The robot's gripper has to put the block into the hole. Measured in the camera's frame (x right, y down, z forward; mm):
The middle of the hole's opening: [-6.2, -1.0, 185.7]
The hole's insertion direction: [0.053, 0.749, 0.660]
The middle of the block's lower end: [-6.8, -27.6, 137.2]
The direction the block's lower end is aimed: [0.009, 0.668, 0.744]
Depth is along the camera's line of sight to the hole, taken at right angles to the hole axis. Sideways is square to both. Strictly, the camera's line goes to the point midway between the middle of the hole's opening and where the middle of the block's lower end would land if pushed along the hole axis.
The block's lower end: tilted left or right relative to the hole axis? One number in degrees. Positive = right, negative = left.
-2
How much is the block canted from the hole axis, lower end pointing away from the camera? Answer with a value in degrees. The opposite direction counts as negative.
7
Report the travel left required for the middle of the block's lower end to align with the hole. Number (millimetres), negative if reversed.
0.5
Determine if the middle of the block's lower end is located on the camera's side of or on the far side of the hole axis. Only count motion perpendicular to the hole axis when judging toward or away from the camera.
Camera's side
